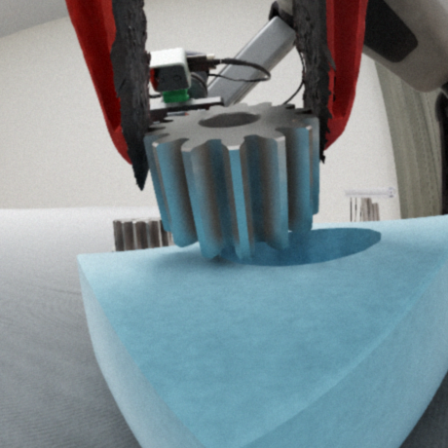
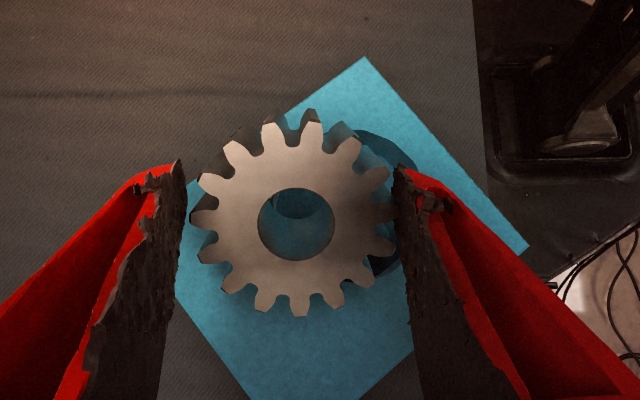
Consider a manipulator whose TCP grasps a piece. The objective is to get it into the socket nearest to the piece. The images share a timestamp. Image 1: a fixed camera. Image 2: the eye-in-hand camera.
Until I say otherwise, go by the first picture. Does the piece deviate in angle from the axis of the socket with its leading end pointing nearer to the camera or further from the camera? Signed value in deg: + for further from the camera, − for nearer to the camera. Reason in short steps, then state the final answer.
If it were straight, the piece would be seen about 86° from end-on
It's seen about 59° from end-on
Its tail end leans 86 - 59 = 27° nearer to the camera, so its leading end points further from the camera
Final answer: 27
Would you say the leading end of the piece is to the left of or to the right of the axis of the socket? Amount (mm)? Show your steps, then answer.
Leading end at (240, 209), socket at (300, 243)
Gap along the axis ≈ 11.0 mm
Pushed straight in, it lands at (243, 248)
Its miss has a component of 57.3 px to the left
Scale that way ≈ 3.67 px/mm
Offset = 57.3 / 3.67 = 15.6 mm
Final answer: 15.6 mm left
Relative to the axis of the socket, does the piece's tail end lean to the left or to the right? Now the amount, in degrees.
1° right
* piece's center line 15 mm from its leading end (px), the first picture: (234, 159)
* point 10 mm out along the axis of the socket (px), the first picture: (297, 207)
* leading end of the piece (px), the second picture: (296, 191)
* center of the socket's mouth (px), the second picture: (351, 203)
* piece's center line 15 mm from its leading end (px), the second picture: (296, 209)
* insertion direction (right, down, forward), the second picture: [-0.06, 0.19, 0.98]
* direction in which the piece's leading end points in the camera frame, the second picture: [-0.05, -0.29, 0.96]
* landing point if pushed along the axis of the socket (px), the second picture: (296, 199)
